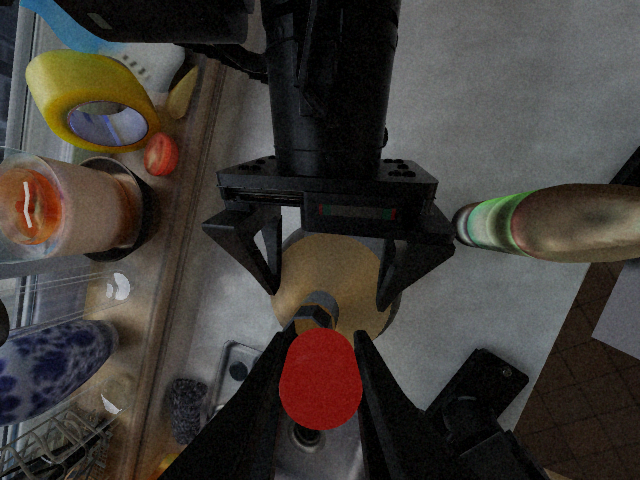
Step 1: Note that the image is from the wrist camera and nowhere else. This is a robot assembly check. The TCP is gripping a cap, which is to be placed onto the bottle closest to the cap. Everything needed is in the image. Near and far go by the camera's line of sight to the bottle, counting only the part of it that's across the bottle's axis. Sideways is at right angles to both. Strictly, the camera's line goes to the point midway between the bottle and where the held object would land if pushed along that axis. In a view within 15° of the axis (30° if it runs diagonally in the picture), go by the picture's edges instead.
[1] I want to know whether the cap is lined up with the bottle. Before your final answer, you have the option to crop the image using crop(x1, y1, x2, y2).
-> crop(250, 270, 420, 440)
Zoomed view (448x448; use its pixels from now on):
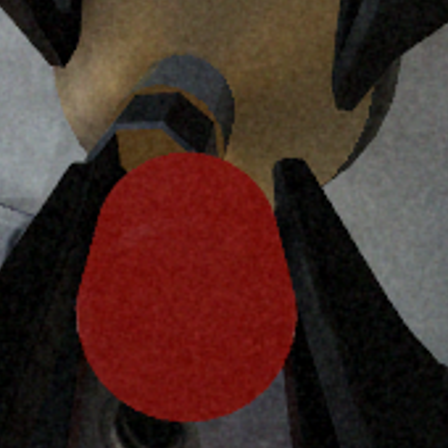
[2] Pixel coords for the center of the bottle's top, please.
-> (145, 182)
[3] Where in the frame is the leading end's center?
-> (186, 234)
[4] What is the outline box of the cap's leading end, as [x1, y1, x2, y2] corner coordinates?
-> [98, 148, 275, 319]
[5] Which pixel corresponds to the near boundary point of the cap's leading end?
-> (218, 153)
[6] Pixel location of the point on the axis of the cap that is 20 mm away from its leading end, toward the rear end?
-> (186, 323)
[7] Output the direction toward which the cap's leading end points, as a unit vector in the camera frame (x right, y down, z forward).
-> [0.01, -0.06, 1.00]
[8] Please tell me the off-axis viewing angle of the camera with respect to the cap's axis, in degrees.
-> 33.2°
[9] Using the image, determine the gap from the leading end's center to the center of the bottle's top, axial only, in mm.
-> 11.8 mm
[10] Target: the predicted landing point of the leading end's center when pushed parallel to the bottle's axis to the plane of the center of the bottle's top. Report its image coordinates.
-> (197, 197)
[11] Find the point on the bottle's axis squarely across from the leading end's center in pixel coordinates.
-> (128, 217)
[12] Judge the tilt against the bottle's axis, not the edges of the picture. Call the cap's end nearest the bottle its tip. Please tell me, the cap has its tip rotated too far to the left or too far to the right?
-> Too far to the left.
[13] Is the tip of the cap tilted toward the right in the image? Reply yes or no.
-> no
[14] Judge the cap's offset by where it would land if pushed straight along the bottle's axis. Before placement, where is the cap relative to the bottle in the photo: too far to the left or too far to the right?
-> It's too far to the right.
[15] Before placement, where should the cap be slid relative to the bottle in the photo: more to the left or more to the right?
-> It should be slid more to the left.
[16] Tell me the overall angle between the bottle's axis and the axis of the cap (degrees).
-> 10.4°
